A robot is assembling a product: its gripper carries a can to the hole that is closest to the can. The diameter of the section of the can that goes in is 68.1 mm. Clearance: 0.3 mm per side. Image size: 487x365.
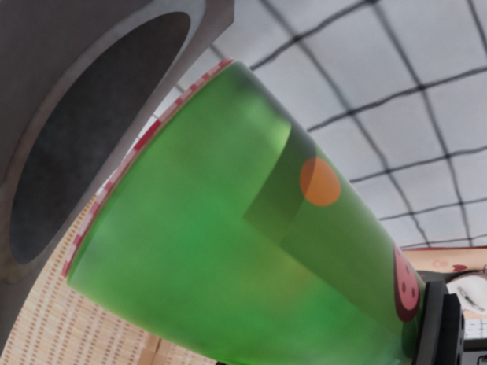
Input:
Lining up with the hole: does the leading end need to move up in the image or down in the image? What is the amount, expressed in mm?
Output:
down, 0.9 mm
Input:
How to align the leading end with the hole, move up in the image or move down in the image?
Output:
down
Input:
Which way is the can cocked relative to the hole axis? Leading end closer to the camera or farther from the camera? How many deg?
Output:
0°
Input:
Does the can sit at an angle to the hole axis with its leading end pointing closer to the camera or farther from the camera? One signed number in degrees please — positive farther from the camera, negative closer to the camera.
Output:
0
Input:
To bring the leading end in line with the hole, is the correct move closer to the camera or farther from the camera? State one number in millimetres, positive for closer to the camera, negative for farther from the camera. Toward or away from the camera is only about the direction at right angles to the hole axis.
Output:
0.8
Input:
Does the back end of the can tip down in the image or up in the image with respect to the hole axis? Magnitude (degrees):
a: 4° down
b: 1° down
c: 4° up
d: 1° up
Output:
a
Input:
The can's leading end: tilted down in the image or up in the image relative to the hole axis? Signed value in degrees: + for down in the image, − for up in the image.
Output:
-4
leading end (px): (137, 160)
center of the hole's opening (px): (98, 136)
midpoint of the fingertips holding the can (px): (364, 297)
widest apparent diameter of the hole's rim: 302 px
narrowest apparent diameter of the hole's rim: 73 px
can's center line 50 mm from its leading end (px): (272, 264)
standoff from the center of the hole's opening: 11.8 mm
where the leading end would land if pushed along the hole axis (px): (101, 133)
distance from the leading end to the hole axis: 1.2 mm
